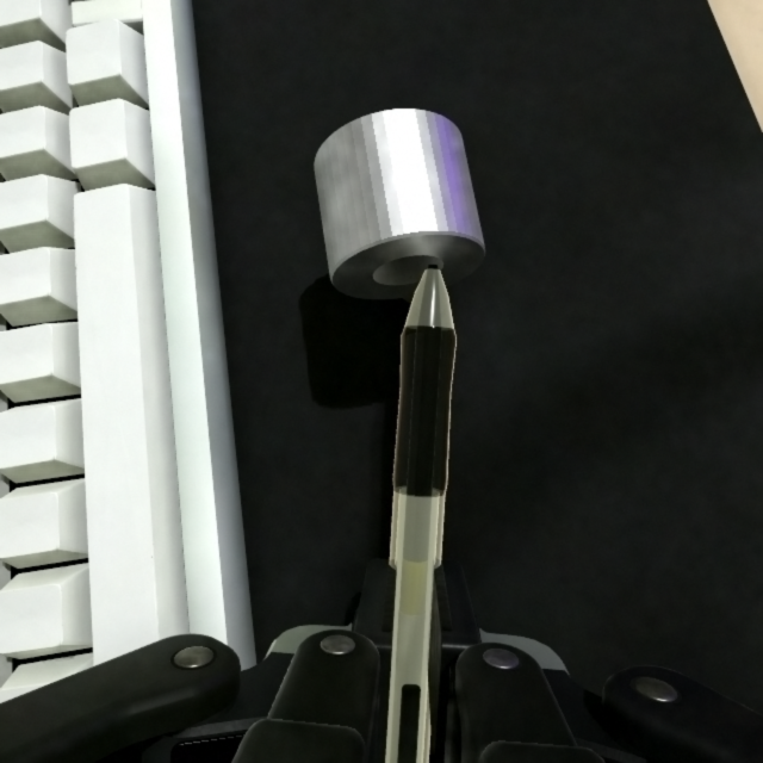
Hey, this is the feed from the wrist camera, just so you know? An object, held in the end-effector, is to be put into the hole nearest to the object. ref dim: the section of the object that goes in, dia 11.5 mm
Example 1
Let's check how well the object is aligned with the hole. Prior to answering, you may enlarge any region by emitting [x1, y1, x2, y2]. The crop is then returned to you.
[290, 170, 600, 480]
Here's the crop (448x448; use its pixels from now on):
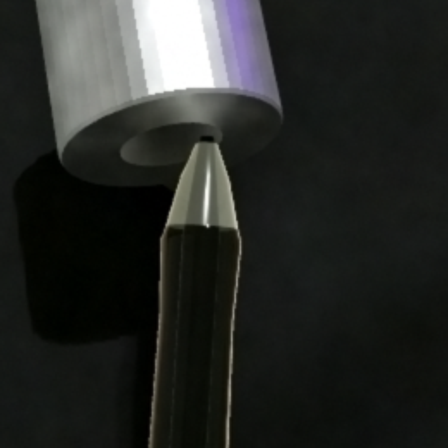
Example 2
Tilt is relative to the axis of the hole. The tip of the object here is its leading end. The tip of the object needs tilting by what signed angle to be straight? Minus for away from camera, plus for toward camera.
-11°
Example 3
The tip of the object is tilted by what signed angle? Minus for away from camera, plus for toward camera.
+11°
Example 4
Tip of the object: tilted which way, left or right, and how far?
14° to the right
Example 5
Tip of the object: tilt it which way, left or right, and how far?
14° to the left
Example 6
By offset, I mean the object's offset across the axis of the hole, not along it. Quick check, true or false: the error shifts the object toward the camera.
True
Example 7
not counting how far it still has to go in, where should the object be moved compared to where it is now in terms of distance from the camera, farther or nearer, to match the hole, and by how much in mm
farther, 2.4 mm
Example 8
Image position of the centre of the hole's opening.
[171, 145]
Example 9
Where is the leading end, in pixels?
[207, 133]
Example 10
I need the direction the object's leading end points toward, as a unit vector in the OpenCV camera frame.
[0.06, -1.00, -0.02]
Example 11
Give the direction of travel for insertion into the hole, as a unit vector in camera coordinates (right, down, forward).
[-0.15, -0.97, 0.19]
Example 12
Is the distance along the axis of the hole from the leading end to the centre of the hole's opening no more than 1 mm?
yes
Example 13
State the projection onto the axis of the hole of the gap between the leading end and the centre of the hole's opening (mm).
0.3
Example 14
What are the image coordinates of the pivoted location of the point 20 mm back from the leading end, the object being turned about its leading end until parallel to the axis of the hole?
[232, 267]
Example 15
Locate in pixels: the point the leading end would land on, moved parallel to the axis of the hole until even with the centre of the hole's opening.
[206, 131]
